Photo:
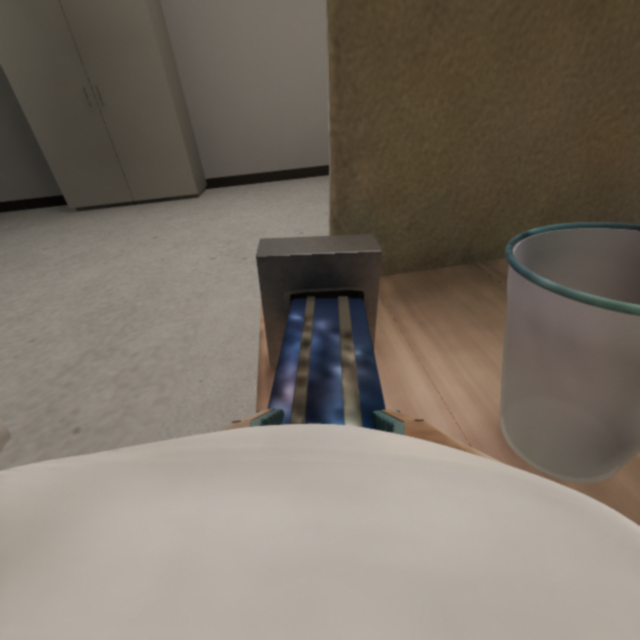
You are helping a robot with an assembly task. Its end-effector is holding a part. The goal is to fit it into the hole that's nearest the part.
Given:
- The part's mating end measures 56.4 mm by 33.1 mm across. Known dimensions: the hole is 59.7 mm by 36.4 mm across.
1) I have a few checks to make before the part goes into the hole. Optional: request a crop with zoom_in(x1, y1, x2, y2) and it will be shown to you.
zoom_in(180, 230, 440, 490)
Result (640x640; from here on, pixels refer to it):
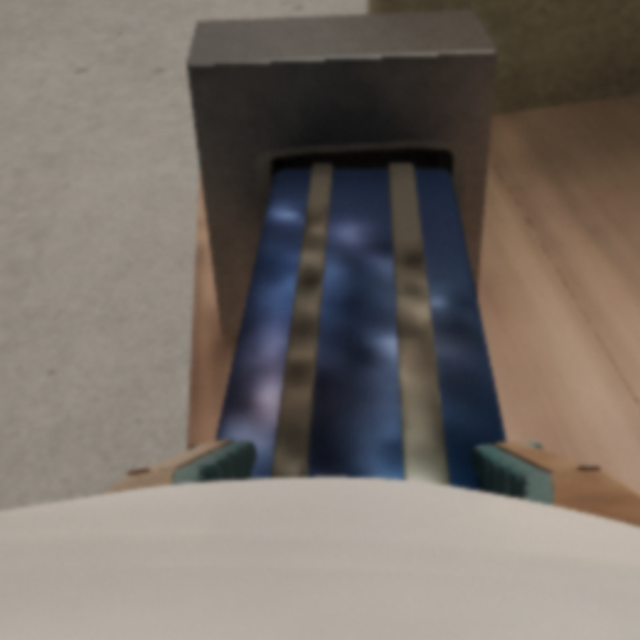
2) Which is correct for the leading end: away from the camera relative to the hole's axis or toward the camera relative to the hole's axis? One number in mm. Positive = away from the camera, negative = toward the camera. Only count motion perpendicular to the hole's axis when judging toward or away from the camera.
0.2
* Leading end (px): (362, 207)
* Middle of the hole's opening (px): (361, 199)
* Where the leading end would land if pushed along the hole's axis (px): (361, 200)
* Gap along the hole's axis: 4.7 mm
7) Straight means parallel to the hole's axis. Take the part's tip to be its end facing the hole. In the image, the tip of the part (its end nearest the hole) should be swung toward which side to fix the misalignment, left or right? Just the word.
left
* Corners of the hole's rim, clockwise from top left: (267, 155), (454, 146), (448, 241), (274, 250)
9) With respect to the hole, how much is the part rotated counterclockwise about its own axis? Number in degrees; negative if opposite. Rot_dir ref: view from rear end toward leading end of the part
0
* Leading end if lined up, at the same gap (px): (363, 207)
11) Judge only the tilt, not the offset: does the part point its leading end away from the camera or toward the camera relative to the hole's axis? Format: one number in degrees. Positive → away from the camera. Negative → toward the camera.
4
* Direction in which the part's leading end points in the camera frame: [0.02, -0.48, 0.88]
